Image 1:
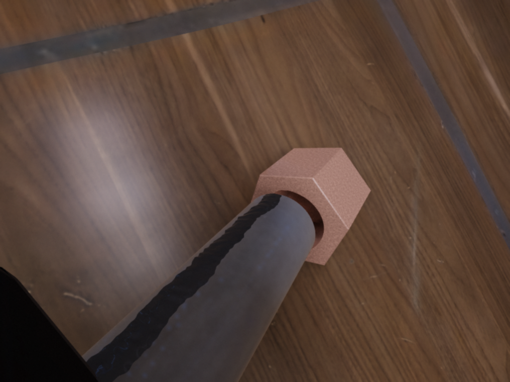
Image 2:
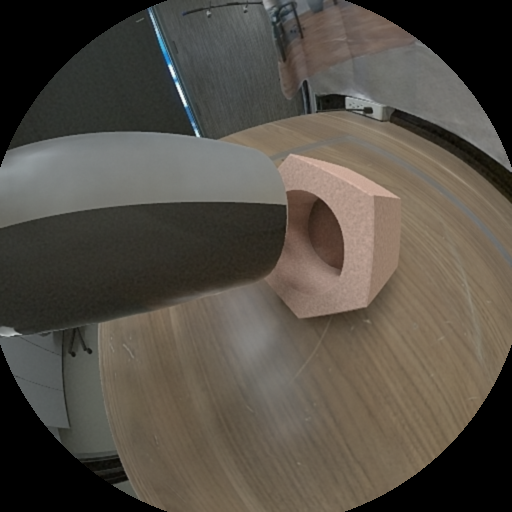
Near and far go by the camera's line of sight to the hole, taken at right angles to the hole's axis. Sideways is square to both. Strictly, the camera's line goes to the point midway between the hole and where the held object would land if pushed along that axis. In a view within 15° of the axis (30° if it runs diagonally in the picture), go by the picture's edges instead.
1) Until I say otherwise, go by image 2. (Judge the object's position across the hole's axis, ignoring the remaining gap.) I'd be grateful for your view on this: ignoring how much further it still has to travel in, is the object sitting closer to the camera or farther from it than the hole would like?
closer

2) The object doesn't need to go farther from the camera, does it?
Yes, it does.

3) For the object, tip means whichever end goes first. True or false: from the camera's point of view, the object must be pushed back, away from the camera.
True

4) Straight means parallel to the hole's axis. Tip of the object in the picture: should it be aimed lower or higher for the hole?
higher

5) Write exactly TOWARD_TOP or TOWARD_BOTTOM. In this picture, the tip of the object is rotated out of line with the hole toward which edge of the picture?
TOWARD_BOTTOM

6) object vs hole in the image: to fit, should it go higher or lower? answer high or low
low

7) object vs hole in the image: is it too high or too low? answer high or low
high

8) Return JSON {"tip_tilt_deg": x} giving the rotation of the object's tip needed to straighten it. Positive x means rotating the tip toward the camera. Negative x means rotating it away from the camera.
{"tip_tilt_deg": 4}

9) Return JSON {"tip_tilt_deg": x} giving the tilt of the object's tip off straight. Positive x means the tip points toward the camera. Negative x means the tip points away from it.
{"tip_tilt_deg": -4}

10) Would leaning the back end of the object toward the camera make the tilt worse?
Yes
